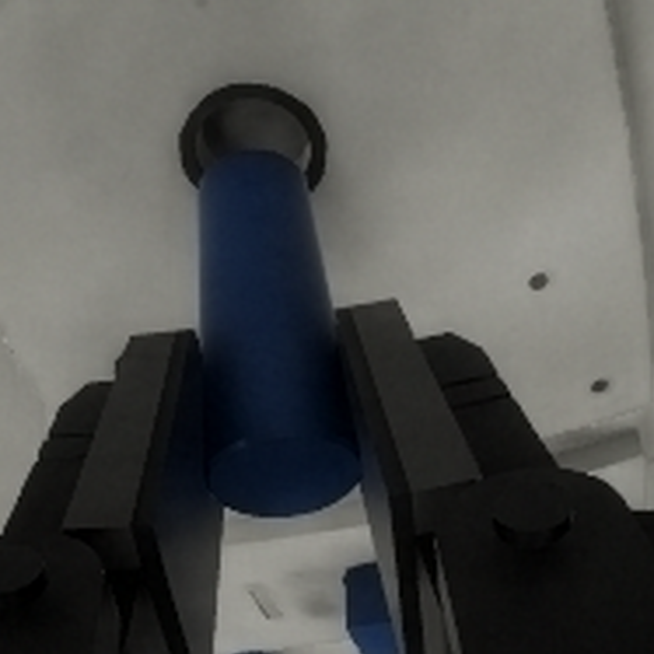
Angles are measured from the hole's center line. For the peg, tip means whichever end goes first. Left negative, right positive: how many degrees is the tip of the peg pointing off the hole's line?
-9°

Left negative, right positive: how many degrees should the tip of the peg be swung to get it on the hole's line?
9°

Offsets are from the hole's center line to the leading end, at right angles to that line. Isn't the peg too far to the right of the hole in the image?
Yes

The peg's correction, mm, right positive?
-1.0 mm

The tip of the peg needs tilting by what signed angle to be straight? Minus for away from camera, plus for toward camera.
-5°

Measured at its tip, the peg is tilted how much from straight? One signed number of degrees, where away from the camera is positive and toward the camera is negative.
-5°

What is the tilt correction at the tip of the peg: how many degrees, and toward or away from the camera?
5° away from the camera

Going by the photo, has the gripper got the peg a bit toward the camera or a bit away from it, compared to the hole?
A bit away from the camera, 4.5 mm.

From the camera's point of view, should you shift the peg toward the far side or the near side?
The near side
